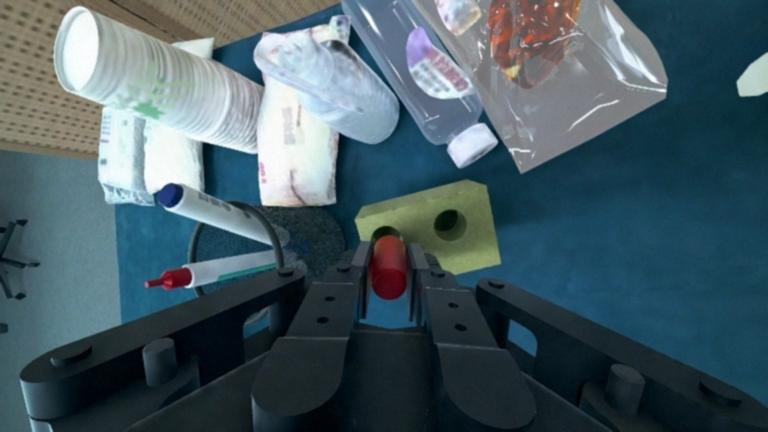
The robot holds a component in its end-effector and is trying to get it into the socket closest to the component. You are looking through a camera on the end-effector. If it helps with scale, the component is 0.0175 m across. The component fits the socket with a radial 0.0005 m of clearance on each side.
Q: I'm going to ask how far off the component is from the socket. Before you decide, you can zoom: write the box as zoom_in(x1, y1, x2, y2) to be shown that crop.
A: zoom_in(330, 200, 450, 320)
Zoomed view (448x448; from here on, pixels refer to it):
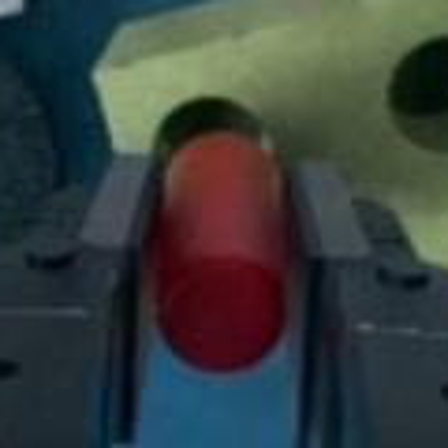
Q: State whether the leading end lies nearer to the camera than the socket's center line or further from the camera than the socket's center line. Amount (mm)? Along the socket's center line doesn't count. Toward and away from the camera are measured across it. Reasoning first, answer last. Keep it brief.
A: Leading end at (222, 187), socket at (210, 154)
Gap along the axis ≈ 5.2 mm
Pushed straight in, it lands at (222, 176)
Its miss has a component of 21.4 px further from the camera
Scale that way ≈ 6.16 px/mm
Offset = 21.4 / 6.16 = 3.5 mm
Final answer: Further, 3.5 mm
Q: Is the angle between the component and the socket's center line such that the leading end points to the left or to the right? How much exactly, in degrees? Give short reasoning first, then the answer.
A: Leading end at (222, 187)
30 mm back along its center line: (221, 268)
If it were straight, that would be at (221, 270)
The difference has a component of 0.3 px to the right
At about 8.22 px/mm, that's 0.3 / 8.22 = 0.0 mm
Its tail end leans asin(0.0 / 30) = 0° that way
Final answer: 0 degrees
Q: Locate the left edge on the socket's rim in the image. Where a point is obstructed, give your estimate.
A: (150, 152)
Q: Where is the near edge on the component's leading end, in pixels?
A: (224, 131)
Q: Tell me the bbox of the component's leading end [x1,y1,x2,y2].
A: [163, 131, 281, 243]
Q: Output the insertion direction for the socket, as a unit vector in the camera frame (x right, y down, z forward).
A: [0.02, -0.21, 0.98]
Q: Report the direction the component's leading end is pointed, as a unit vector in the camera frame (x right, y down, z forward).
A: [0.02, -0.20, 0.98]
